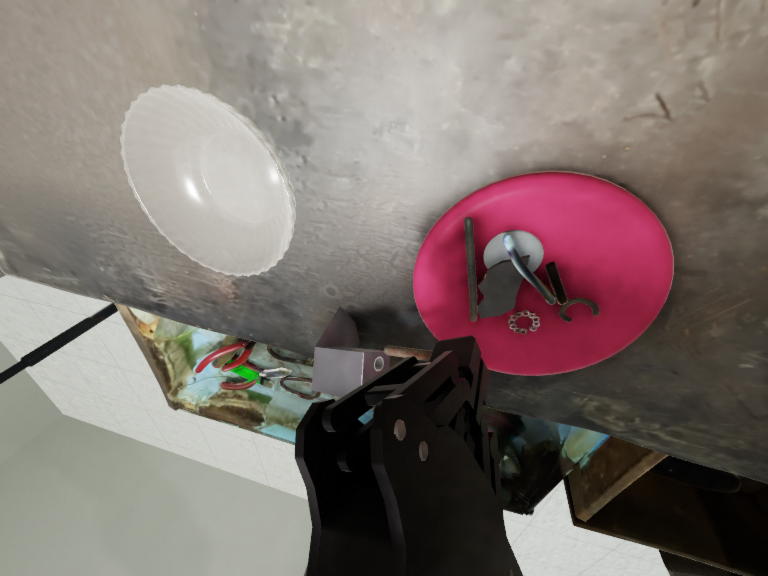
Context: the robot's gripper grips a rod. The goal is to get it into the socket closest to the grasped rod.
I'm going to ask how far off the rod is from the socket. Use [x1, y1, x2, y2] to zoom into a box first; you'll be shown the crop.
[340, 290, 440, 390]
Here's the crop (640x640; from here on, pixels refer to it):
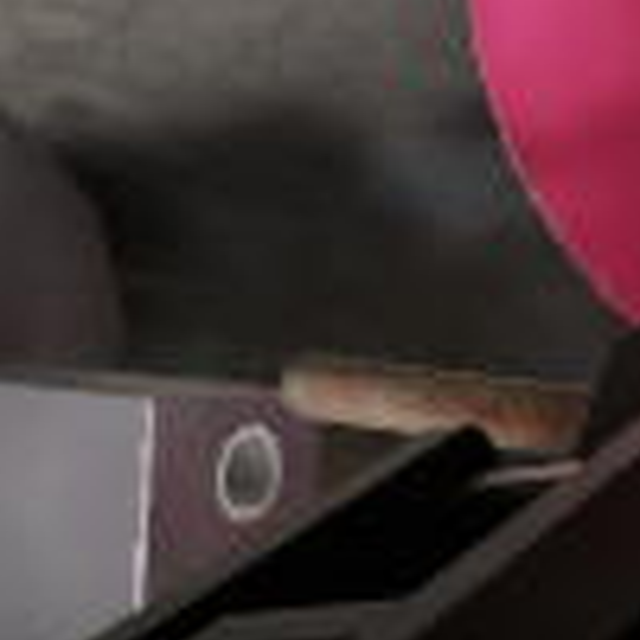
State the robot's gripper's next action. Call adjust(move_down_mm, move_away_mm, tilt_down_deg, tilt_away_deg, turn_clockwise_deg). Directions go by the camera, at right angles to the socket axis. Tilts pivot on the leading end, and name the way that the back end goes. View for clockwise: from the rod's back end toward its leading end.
adjust(7.8, 2.2, -1, 8, 0)
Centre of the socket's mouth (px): (249, 473)
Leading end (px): (289, 383)
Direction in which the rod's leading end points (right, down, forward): [-0.70, 0.05, 0.71]
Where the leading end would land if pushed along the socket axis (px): (244, 378)
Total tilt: 8°
